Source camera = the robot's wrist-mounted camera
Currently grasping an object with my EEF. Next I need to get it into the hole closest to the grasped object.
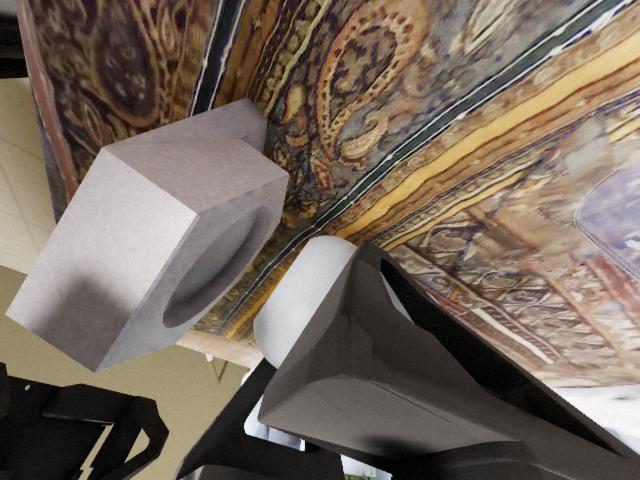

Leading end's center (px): [283, 277]
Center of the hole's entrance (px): [230, 263]
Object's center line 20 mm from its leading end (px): [315, 298]
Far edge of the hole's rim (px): [243, 268]
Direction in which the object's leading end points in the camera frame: [-0.82, -0.57, -0.04]
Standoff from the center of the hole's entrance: 24.4 mm
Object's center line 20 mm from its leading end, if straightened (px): [315, 299]
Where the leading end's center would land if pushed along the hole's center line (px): [244, 249]
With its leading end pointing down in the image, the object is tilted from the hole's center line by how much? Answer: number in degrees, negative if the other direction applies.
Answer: 1
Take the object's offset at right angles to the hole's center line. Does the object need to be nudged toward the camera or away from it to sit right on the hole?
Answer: Toward it
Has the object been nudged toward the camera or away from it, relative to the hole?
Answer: Away from it
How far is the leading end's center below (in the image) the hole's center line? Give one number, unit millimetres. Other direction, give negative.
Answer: -9.0
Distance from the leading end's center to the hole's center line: 9.8 mm
